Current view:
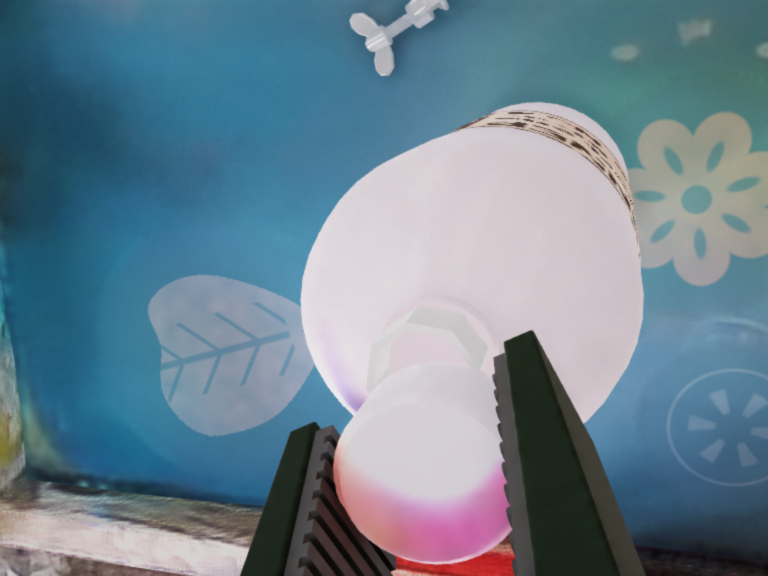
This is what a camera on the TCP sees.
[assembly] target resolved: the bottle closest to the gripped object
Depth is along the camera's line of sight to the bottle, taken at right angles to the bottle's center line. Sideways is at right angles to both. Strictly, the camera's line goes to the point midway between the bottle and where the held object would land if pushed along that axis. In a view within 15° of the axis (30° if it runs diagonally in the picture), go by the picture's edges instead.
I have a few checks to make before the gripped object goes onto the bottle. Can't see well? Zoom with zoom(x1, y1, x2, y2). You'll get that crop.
zoom(280, 220, 600, 540)
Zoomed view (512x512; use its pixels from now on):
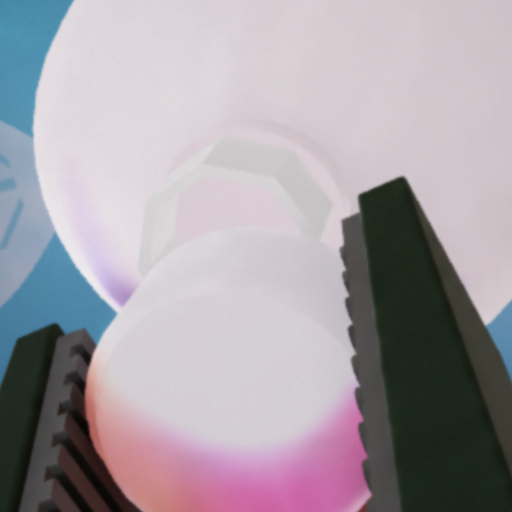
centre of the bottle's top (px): (227, 254)
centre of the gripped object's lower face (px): (259, 355)
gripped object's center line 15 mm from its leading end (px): (235, 416)
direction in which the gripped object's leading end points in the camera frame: [0.21, -0.18, 0.96]
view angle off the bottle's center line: 24°
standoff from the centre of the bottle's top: 24.9 mm
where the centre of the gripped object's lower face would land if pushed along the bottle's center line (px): (299, 264)
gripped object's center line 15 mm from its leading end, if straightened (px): (228, 428)

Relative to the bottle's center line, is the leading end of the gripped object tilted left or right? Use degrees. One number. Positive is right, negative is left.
0

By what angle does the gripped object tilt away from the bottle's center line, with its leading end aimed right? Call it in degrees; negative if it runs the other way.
0

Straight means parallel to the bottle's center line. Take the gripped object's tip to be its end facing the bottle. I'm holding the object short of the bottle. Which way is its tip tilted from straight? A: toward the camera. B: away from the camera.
B
